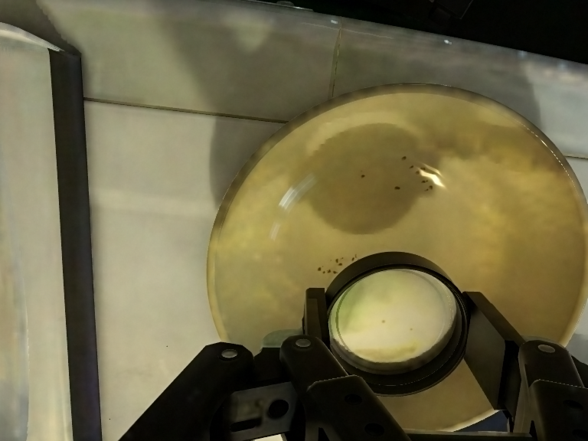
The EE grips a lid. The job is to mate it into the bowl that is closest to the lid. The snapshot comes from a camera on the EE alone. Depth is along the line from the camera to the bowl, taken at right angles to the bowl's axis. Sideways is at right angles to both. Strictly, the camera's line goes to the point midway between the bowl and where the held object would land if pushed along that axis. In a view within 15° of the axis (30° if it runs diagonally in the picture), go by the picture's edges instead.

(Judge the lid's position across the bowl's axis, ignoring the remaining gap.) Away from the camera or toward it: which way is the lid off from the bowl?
away

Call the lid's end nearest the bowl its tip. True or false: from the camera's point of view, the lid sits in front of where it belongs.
False

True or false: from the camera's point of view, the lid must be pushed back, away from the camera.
False

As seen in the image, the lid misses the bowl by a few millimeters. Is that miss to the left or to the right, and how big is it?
To the left, 8.1 mm

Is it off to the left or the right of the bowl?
left

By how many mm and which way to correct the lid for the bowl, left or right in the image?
8.1 mm right
